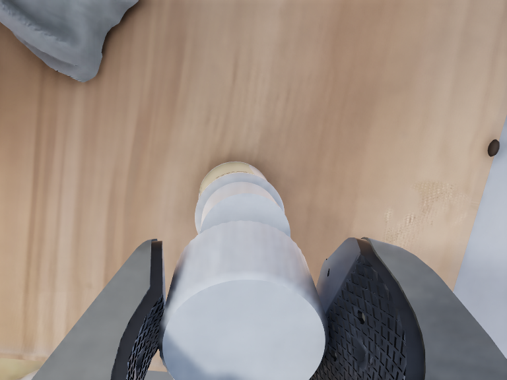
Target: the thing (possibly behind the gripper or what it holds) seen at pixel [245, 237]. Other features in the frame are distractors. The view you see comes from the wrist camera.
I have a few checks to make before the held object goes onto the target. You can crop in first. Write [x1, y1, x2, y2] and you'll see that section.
[100, 130, 350, 380]
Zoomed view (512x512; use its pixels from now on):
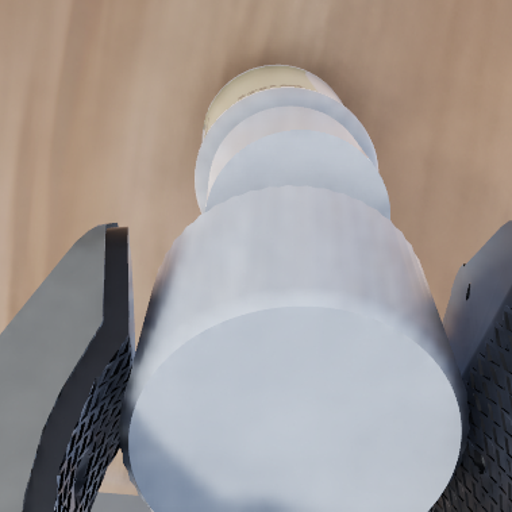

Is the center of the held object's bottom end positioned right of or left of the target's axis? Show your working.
Leading end at (290, 310), target at (298, 221)
Gap along the axis ≈ 29.0 mm
Pushed straight on, it lands at (277, 234)
Its miss has a component of 23.3 px left
Scale that way ≈ 5.84 px/mm
Offset = 23.3 / 5.84 = 4.0 mm
Final answer: Left

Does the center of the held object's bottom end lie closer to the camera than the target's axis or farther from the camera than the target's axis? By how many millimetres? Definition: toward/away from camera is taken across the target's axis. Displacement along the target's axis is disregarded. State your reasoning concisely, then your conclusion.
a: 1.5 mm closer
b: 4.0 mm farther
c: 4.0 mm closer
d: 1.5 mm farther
Leading end at (290, 310), target at (298, 221)
Gap along the axis ≈ 29.0 mm
Pushed straight on, it lands at (277, 234)
Its miss has a component of 8.5 px farther from the camera
Scale that way ≈ 5.53 px/mm
Offset = 8.5 / 5.53 = 1.5 mm
Final answer: d

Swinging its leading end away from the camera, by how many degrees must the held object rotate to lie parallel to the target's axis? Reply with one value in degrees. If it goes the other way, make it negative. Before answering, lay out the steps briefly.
Leading end at (290, 310)
20 mm back along its center line: (295, 419)
If it were straight, that would be at (305, 393)
The difference has a component of 23.7 px farther from the camera
At about 8.37 px/mm, that's 23.7 / 8.37 = 2.8 mm
Its back end leans asin(2.8 / 20) = 8° that way, so its leading end points closer to the camera
Final answer: 8

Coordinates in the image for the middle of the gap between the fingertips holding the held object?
(299, 242)

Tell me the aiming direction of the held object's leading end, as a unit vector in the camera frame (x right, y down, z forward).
[-0.06, -0.35, 0.94]

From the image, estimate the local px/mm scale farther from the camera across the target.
5.5

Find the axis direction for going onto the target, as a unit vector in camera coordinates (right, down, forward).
[-0.11, -0.20, 0.97]

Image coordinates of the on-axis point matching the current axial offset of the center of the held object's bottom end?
(317, 292)
